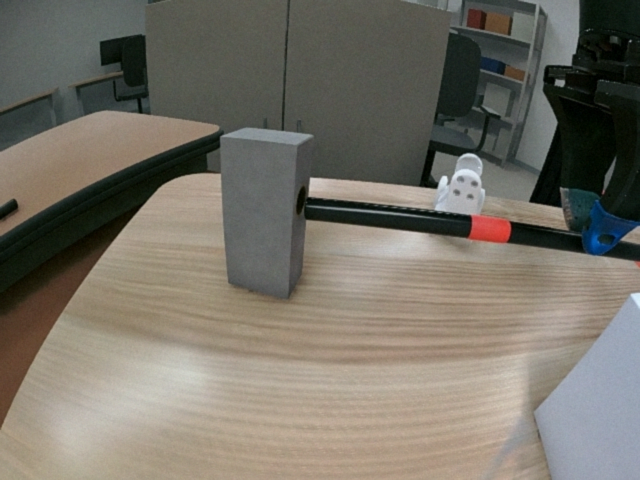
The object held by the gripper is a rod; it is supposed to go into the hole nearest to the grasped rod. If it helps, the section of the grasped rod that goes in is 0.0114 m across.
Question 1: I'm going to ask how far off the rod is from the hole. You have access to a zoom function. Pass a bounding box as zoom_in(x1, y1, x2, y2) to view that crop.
zoom_in(270, 160, 380, 270)
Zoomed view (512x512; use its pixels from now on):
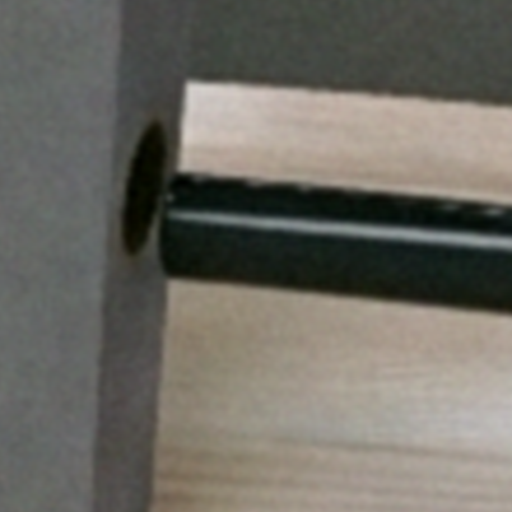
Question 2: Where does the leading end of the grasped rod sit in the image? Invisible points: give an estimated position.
(165, 224)
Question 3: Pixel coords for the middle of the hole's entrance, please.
(144, 188)
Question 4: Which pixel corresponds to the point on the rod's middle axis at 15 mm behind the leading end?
(308, 239)
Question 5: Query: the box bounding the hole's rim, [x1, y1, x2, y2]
[122, 120, 165, 256]
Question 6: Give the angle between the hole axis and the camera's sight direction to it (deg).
75 deg
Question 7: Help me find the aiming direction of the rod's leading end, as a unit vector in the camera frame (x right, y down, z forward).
[-0.98, -0.11, 0.15]
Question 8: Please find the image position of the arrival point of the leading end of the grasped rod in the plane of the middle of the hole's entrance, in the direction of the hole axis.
(143, 220)
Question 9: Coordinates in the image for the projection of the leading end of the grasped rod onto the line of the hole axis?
(167, 193)
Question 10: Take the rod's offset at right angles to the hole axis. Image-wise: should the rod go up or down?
Up
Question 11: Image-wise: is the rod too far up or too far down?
Too far down
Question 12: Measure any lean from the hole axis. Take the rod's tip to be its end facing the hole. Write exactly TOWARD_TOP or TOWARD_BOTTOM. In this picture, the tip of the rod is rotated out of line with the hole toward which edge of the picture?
TOWARD_BOTTOM
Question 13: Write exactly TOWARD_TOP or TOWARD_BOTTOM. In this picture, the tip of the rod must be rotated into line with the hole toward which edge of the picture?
TOWARD_TOP
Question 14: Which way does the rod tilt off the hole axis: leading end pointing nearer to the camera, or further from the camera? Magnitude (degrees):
Nearer, 2 deg
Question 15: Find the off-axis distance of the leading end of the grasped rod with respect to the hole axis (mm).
4 mm
